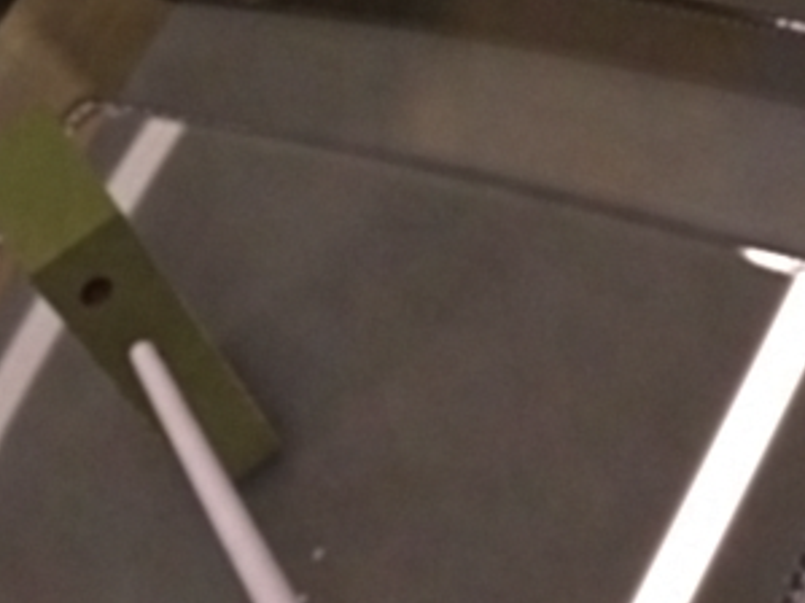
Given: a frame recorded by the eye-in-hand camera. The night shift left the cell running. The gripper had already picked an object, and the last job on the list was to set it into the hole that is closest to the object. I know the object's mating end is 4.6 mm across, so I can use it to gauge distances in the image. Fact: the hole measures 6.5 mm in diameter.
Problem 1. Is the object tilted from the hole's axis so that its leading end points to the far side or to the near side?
Far side

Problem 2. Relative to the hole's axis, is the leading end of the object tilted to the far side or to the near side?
Far side

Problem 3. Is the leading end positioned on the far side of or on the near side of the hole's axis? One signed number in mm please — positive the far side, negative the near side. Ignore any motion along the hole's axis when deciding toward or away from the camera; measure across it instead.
-3.4

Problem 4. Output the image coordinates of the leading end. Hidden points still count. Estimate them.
(141, 350)

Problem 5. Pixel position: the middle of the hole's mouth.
(96, 291)

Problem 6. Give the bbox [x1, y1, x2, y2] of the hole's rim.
[79, 276, 113, 306]

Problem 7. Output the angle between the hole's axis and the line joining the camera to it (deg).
44

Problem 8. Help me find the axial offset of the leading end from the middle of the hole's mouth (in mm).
21.0

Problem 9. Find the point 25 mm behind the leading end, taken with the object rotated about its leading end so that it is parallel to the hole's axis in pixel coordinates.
(207, 450)

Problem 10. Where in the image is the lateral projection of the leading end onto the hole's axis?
(143, 365)

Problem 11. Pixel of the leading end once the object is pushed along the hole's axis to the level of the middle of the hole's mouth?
(93, 276)
